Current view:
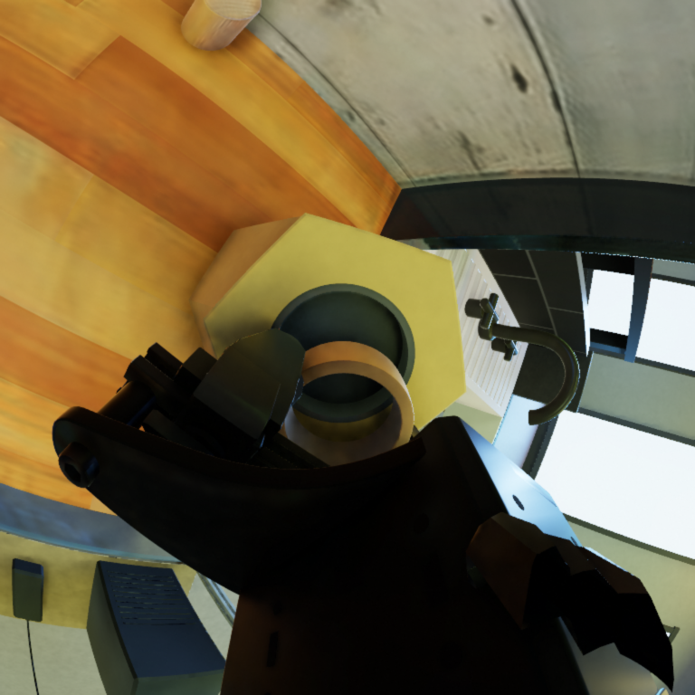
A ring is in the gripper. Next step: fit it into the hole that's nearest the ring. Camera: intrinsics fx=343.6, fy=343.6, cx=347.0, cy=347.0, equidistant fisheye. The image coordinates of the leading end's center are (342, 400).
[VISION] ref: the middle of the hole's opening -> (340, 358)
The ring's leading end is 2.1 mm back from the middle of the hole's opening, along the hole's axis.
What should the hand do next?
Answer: Shift the ring 13.4 mm toward the viewer. Then slide it straight in.
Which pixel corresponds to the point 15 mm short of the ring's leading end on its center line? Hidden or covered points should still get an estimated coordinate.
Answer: (343, 426)
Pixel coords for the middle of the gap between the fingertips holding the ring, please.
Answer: (338, 405)
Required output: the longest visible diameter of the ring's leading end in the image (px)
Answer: 126 px
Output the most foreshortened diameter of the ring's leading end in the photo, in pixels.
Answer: 110 px
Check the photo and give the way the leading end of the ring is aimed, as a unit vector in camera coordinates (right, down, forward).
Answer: [-0.03, -0.35, 0.94]
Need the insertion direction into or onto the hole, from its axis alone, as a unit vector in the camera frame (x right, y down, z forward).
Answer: [-0.04, -0.34, 0.94]
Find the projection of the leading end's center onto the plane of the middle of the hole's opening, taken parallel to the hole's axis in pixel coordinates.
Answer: (342, 397)
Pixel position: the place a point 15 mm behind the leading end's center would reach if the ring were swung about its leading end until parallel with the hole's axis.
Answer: (343, 426)
